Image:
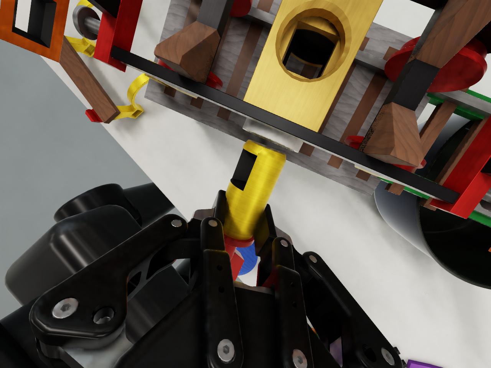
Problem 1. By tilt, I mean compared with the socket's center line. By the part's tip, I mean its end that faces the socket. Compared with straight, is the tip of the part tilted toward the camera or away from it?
The tip is tilted 2° toward the camera.

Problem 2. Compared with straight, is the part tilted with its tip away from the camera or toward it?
It's tilted with its tip toward the camera.

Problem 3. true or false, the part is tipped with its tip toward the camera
true

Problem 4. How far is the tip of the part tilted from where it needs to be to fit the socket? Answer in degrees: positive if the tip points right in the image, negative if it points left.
-2°
